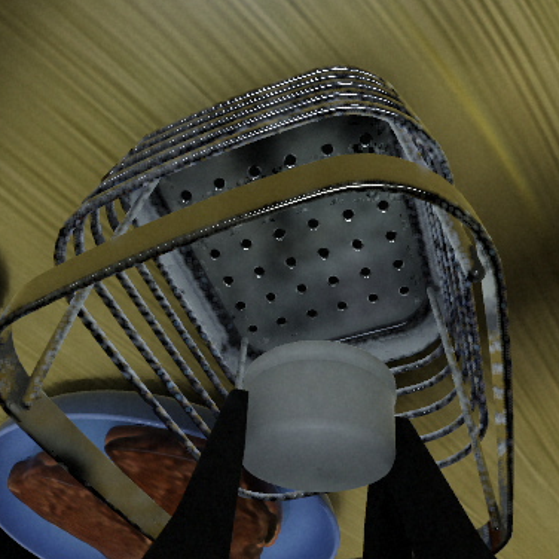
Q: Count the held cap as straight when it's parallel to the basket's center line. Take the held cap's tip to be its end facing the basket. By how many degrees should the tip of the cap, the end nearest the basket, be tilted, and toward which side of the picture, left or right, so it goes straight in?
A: 3° to the left

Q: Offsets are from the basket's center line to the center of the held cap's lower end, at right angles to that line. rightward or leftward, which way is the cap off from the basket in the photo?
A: rightward

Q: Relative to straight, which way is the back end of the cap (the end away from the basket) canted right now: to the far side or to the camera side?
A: Far side

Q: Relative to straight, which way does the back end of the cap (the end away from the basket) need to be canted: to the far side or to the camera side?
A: Camera side
